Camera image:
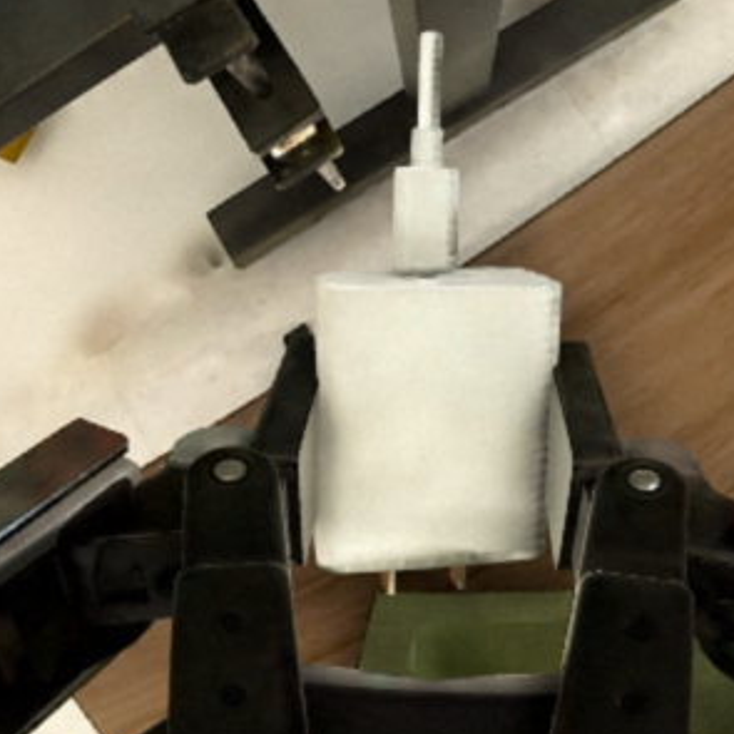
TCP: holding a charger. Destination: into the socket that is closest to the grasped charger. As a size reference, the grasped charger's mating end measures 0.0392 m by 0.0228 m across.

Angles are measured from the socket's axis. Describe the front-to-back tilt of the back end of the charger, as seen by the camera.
Leaning toward the camera
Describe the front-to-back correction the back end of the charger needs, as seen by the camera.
Leaning away from the camera
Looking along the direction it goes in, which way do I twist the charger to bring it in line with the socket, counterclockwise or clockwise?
Twist it 15° clockwise.
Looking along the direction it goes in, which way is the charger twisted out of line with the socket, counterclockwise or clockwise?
It's twisted 15° counterclockwise out of line.
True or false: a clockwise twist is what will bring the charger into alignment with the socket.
True
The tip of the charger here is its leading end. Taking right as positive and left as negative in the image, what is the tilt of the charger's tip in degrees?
-2°
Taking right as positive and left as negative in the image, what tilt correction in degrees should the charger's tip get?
2°
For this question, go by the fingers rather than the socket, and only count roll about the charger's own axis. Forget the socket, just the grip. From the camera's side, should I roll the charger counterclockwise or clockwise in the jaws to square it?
clockwise
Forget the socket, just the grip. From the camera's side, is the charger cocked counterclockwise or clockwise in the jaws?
counterclockwise
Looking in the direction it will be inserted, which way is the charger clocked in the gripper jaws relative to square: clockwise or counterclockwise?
Counterclockwise
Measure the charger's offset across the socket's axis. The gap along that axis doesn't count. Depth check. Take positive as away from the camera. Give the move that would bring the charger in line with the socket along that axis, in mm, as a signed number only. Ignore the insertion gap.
+5.0
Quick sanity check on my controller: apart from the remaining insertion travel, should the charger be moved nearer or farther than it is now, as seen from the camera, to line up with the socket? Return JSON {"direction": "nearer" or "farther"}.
{"direction": "farther"}
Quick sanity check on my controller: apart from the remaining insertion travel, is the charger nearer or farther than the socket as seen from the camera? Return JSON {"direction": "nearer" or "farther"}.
{"direction": "nearer"}
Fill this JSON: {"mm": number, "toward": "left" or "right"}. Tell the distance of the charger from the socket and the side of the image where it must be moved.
{"mm": 18.8, "toward": "right"}
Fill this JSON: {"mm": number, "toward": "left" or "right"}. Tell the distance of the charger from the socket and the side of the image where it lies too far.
{"mm": 18.8, "toward": "left"}
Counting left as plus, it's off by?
18.8 mm
